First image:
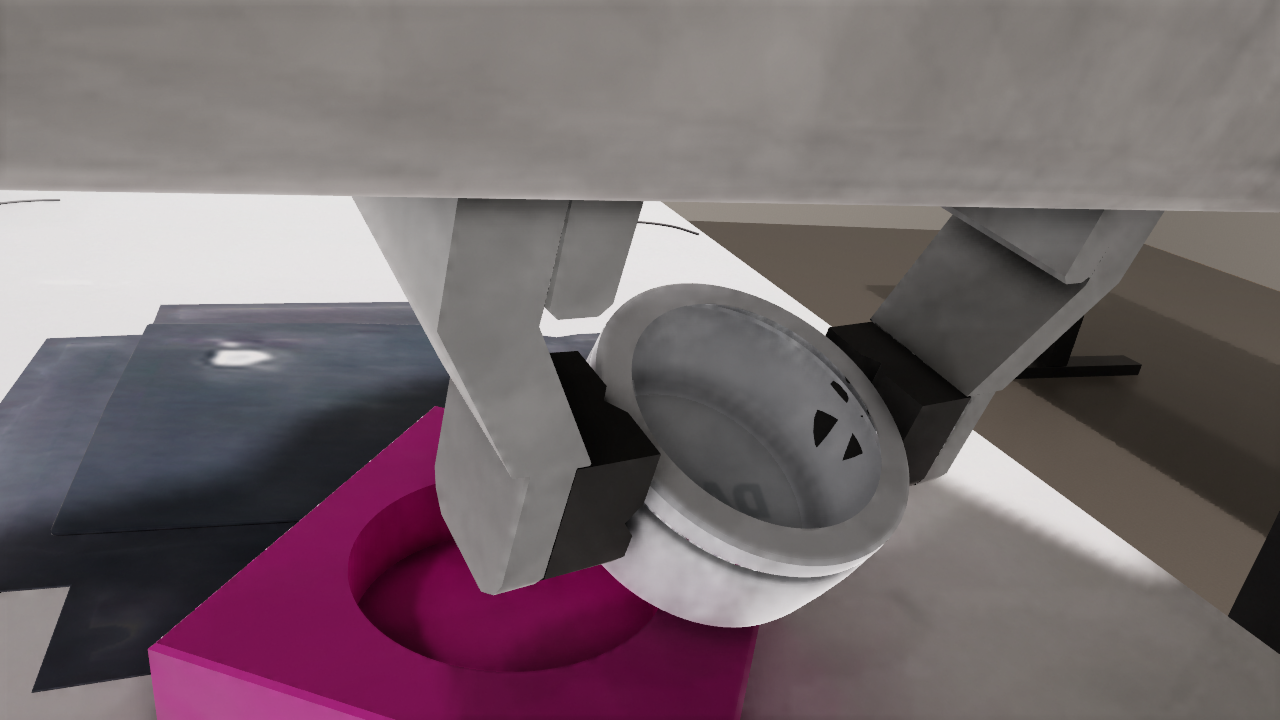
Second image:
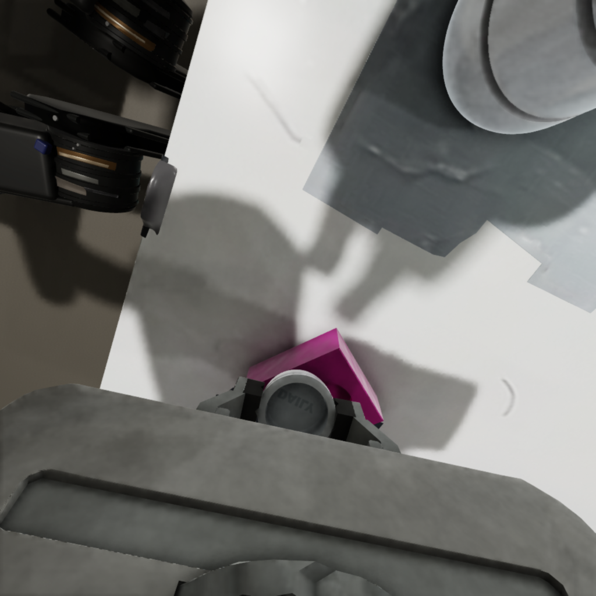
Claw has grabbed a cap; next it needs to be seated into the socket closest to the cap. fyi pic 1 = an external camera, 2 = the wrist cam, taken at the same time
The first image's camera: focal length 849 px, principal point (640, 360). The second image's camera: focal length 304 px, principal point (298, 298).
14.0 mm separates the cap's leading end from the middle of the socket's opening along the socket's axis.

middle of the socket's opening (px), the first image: (512, 556)
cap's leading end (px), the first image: (691, 493)
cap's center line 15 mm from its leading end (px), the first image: (744, 425)
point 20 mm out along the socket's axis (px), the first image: (522, 427)
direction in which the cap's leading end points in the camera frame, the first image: [-0.38, 0.64, 0.67]
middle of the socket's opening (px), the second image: (319, 407)
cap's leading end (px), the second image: (295, 402)
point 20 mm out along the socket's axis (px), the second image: (320, 433)
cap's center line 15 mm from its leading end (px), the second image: (296, 411)
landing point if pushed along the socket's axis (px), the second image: (296, 385)
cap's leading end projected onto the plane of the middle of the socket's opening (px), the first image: (676, 581)
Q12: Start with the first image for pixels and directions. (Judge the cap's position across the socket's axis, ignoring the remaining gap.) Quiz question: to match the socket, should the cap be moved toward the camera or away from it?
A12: Away from it
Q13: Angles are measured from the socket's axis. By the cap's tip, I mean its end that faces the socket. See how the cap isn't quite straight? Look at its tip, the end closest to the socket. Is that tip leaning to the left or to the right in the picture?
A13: Left
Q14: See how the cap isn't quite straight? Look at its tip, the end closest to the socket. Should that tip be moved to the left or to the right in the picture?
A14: Right
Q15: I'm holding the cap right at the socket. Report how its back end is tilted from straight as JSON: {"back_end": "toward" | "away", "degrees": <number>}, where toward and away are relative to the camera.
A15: {"back_end": "toward", "degrees": 22}
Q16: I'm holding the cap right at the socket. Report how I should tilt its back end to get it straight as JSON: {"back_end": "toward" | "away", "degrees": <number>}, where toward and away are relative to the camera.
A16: {"back_end": "away", "degrees": 22}
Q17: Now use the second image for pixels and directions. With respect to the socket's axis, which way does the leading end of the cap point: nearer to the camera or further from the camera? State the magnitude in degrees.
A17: further, 27 deg
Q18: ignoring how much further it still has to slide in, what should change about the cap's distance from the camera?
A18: make it farther
